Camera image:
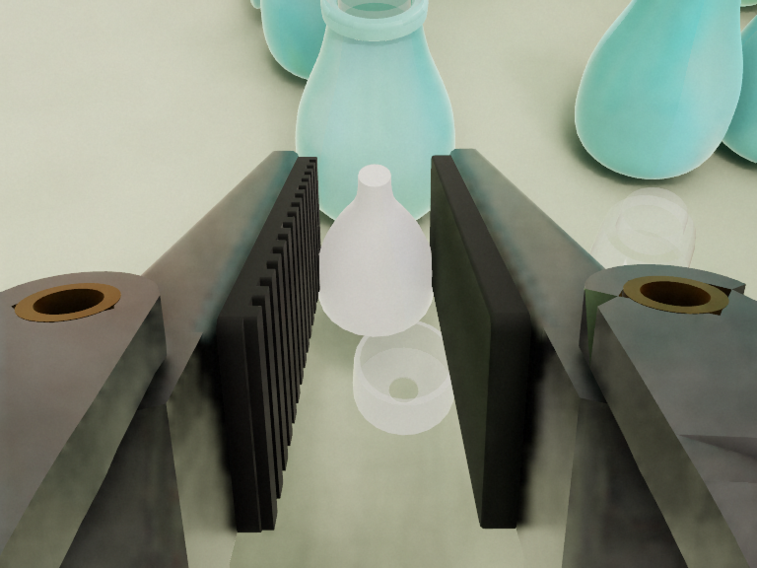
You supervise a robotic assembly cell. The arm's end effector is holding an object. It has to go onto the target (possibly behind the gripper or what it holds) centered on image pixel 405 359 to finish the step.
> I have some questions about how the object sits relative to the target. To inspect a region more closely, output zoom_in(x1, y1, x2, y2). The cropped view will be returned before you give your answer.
zoom_in(220, 90, 590, 460)
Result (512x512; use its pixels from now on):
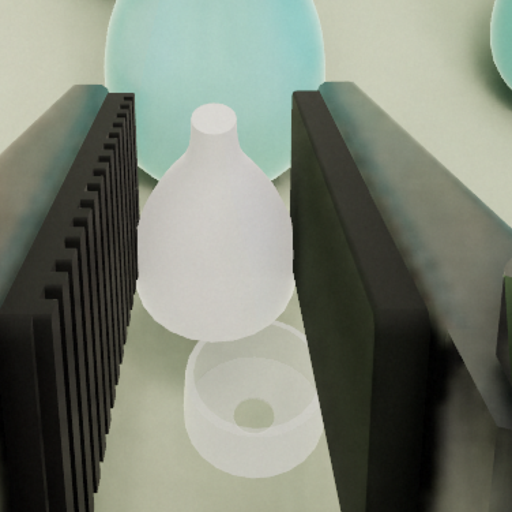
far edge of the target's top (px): (256, 315)
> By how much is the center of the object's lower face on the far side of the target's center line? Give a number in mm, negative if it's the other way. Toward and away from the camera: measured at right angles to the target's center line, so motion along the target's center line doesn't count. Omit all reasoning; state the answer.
2.1
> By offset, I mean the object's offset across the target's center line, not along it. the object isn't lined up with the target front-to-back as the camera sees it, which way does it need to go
forward, toward the camera
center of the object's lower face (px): (215, 276)
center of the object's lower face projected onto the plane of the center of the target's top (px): (216, 359)
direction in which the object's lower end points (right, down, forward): [0.00, 0.62, 0.78]
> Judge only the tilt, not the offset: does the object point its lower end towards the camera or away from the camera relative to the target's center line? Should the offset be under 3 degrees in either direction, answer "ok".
ok
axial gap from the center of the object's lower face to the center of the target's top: 18.1 mm
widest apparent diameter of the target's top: 142 px
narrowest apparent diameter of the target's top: 119 px
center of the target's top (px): (256, 373)
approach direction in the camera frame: [0.00, 0.63, 0.78]
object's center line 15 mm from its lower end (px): (215, 192)
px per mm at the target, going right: 7.4
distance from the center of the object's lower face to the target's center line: 5.9 mm
